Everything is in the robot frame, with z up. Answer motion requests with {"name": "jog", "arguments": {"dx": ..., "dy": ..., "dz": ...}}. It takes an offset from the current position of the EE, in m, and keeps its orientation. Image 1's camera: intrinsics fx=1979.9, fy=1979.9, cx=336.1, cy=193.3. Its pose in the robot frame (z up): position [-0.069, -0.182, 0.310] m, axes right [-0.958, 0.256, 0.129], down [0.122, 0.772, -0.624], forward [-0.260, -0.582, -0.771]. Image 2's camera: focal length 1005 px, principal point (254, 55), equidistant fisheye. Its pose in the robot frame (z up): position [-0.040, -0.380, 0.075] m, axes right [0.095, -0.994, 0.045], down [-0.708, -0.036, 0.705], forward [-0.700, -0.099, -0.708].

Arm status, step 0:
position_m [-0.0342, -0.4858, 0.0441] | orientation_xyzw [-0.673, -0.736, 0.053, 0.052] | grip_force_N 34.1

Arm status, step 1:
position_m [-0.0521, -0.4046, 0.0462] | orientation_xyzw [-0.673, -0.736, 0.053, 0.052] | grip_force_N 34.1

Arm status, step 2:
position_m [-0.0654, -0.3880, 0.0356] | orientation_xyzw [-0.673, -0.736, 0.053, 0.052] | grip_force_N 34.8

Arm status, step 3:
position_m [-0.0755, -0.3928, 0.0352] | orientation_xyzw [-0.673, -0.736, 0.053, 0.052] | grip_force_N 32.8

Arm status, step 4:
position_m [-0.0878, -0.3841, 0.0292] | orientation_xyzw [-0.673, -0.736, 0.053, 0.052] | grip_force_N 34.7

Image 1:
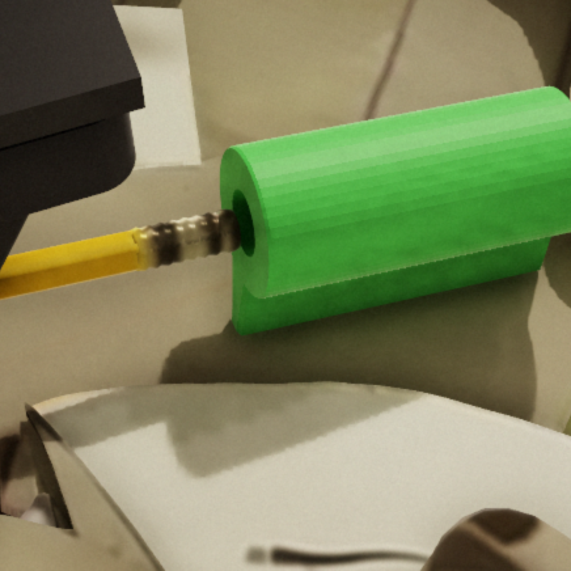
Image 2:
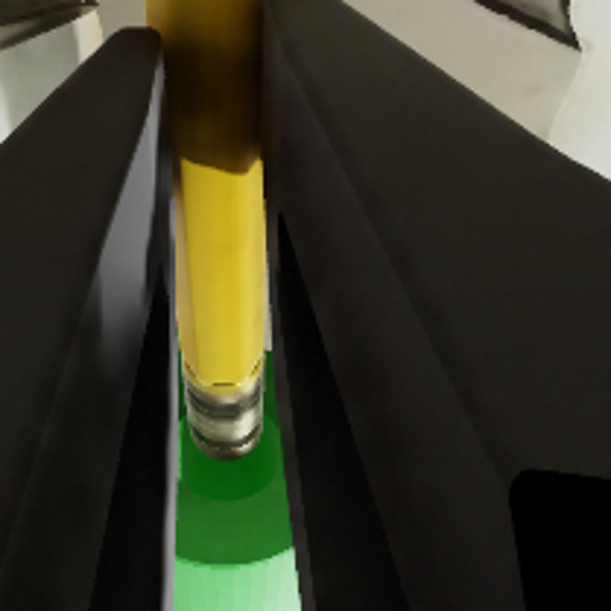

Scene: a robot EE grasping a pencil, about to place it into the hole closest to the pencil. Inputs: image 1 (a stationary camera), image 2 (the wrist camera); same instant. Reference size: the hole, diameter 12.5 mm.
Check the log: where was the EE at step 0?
[-0.0342, -0.4858, 0.0441]
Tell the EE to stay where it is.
{"name": "jog", "arguments": {"dx": 0.0000, "dy": 0.0000, "dz": 0.0000}}
